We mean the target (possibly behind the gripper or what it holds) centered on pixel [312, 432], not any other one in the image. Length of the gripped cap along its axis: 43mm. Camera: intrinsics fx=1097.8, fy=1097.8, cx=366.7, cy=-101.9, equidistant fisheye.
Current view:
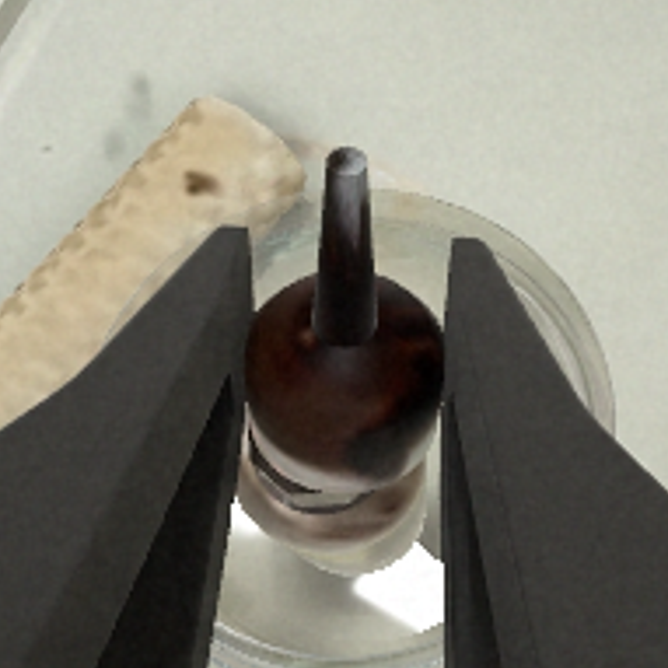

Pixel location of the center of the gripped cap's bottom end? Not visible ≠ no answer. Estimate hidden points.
[343, 417]
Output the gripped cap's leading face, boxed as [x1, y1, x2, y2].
[250, 342, 437, 498]
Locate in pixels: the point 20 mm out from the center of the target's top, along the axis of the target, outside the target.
[291, 392]
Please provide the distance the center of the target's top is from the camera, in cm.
13.1 cm
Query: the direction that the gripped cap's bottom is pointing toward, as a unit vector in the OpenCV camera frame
[-0.02, 0.83, 0.55]
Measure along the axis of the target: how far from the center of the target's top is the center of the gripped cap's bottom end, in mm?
Hard to tell from nearly end-on: roughly 0 to 10 mm. A look from the side would settle it.
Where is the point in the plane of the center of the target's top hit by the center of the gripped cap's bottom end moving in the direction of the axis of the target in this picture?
[348, 430]
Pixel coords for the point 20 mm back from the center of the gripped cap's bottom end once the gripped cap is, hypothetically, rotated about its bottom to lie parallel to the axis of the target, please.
[326, 372]
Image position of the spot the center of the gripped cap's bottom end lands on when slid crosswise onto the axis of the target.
[305, 419]
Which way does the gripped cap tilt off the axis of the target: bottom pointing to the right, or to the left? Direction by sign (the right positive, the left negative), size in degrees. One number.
-4.4
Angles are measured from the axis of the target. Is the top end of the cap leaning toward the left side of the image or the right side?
Right side
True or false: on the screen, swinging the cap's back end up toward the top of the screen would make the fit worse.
True
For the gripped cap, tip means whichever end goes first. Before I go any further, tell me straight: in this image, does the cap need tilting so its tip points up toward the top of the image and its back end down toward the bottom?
Yes
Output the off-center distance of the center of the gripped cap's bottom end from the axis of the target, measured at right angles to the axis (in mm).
4
